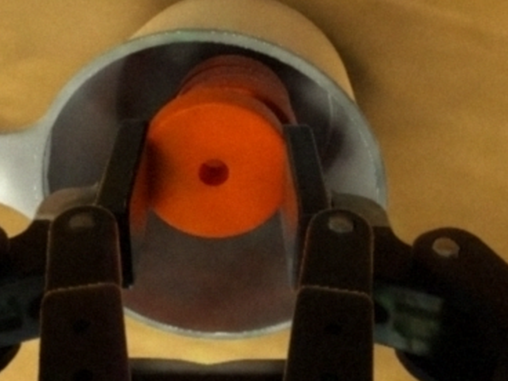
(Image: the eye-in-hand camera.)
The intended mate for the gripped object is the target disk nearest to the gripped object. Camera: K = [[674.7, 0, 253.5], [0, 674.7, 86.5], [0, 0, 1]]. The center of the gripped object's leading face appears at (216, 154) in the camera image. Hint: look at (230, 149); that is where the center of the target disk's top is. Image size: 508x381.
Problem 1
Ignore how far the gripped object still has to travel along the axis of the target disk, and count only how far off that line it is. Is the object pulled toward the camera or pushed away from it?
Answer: pulled

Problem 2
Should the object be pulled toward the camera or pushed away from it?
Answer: pushed

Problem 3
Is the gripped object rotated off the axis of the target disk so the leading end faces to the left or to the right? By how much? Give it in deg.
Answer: 6° left

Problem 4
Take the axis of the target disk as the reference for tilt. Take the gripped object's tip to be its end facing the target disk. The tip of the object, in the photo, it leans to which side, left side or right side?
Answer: left

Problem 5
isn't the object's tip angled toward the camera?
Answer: no

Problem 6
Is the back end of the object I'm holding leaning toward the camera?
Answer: Yes.

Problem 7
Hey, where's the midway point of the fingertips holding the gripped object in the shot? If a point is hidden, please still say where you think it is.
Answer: (216, 153)

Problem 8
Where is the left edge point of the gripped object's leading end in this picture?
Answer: (144, 139)

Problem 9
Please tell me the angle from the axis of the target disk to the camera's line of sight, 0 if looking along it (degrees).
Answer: 28

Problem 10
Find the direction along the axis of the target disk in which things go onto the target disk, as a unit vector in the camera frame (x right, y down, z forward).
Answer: [0.08, -0.38, 0.92]

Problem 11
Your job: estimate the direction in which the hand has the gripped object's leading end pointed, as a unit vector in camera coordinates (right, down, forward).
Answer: [-0.03, -0.37, 0.93]

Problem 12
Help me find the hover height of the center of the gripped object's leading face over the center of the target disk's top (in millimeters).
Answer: 15.0

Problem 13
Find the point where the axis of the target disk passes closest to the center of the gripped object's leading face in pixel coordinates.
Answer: (224, 176)

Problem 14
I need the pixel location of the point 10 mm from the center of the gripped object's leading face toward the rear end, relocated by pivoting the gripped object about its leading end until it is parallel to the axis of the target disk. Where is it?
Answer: (210, 174)

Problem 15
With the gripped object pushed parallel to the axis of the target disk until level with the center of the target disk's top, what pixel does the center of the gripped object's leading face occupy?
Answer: (223, 128)

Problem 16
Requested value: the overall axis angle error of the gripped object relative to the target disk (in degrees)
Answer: 7
